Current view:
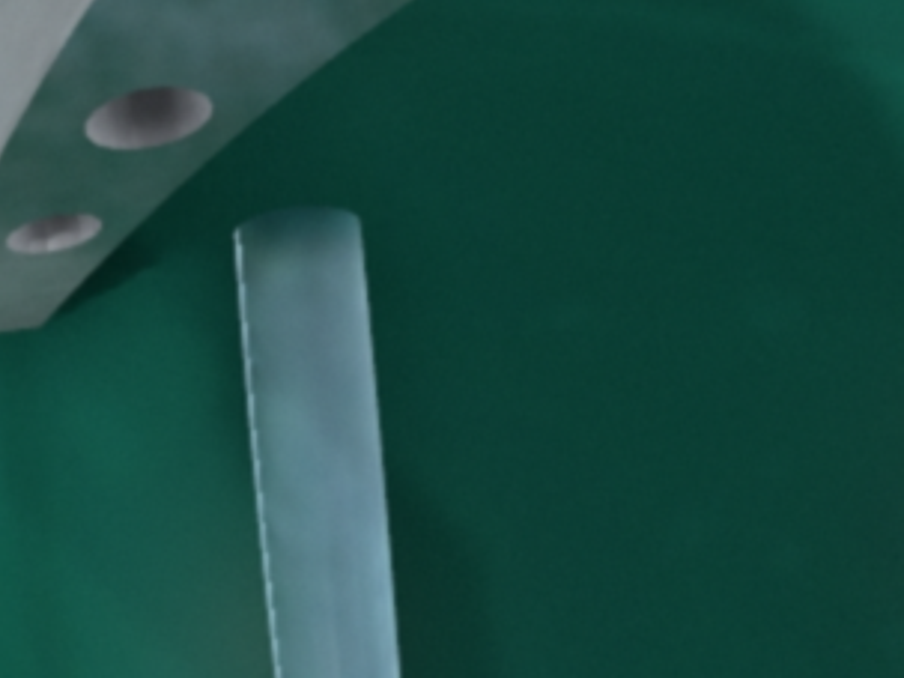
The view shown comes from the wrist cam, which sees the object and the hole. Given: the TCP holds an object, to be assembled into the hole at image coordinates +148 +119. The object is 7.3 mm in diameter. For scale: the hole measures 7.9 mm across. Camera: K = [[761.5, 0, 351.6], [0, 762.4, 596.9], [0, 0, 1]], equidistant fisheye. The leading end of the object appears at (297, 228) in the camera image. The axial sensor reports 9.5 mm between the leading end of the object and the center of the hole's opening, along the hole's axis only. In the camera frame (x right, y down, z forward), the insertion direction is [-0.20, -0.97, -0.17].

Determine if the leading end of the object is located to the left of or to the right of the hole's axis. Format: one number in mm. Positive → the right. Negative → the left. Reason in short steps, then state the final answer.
Leading end at (297, 228), hole at (148, 119)
Gap along the axis ≈ 9.5 mm
Pushed straight in, it lands at (269, 94)
Its miss has a component of 123.6 px to the right
Scale that way ≈ 16.25 px/mm
Offset = 123.6 / 16.25 = 7.6 mm
So: 7.6
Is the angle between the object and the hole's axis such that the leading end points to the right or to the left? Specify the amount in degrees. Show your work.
Leading end at (297, 228)
20 mm back along its center line: (327, 561)
If it were straight, that would be at (364, 555)
The difference has a component of 37.5 px to the left
At about 17.07 px/mm, that's 37.5 / 17.07 = 2.2 mm
Its tail end leans asin(2.2 / 20) = 6° that way, so its leading end points to the right
So: 6 degrees right
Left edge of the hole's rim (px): (85, 135)
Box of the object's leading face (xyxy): [236, 206, 359, 247]
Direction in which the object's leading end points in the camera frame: [-0.09, -0.98, -0.15]
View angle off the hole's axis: 61 degrees
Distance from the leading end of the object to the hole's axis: 7.6 mm
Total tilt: 6 degrees
